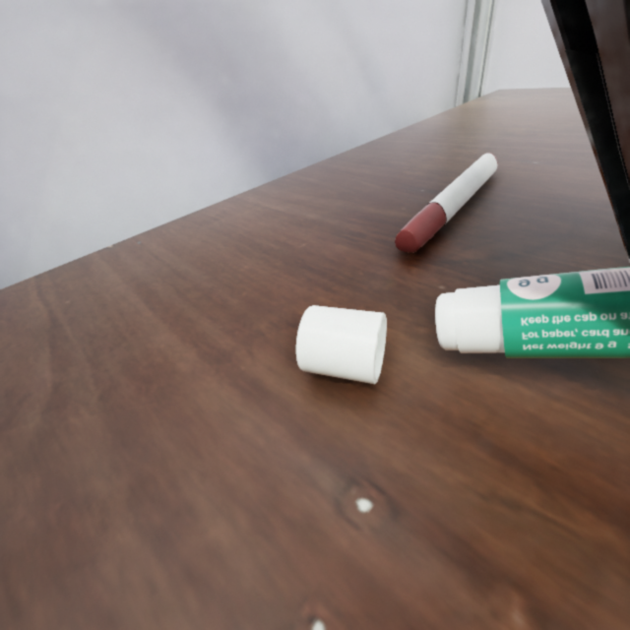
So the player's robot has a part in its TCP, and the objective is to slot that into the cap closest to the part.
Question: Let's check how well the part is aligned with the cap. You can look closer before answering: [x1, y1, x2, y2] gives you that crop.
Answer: [270, 120, 630, 480]
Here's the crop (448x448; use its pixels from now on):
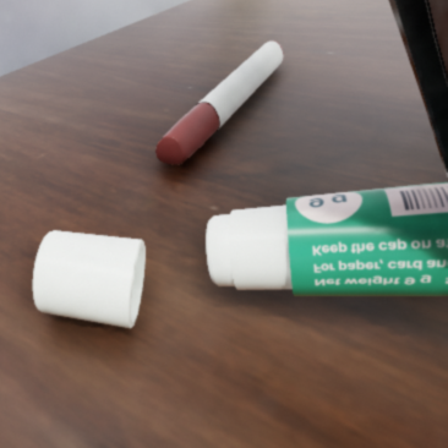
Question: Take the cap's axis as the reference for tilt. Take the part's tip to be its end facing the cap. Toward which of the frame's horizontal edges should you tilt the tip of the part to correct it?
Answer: Toward the top edge
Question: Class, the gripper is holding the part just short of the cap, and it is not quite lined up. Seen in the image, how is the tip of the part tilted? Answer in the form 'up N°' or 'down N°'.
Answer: down 9.3°
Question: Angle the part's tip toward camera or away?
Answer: toward
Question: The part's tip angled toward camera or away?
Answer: away
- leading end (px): (212, 251)
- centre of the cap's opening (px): (138, 284)
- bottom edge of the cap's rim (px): (133, 322)
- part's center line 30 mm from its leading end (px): (389, 241)
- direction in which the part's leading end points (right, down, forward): [-0.86, 0.06, 0.50]
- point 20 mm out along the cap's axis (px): (236, 298)
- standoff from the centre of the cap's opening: 14.5 mm
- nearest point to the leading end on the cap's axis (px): (207, 293)
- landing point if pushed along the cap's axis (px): (144, 243)
